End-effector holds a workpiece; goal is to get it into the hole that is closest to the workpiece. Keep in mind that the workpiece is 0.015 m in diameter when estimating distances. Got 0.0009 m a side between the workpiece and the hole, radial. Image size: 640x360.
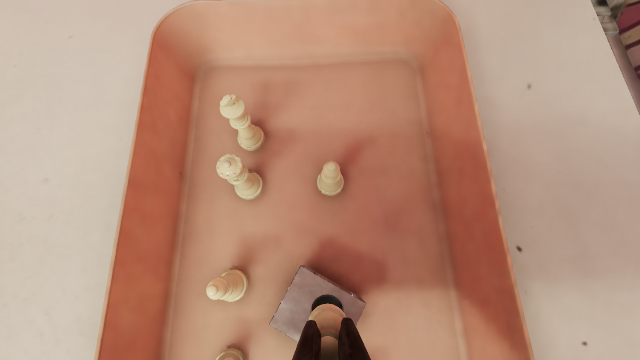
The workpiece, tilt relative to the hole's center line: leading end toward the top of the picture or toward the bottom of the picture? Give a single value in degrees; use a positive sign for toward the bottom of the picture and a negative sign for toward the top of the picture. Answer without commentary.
-13
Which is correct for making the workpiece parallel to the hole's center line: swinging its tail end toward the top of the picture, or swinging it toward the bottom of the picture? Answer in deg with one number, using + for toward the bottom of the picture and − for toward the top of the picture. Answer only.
-13
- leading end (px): [327, 323]
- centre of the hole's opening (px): [327, 312]
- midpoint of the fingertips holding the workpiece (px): [327, 334]
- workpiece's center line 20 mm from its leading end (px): [327, 353]
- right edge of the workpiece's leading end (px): [347, 323]
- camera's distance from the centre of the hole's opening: 14.9 cm
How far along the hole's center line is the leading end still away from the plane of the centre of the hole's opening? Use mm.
Can't tell exactly from nearly end-on: about 26 to 42 mm. A side view would settle it.
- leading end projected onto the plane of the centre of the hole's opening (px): [327, 309]
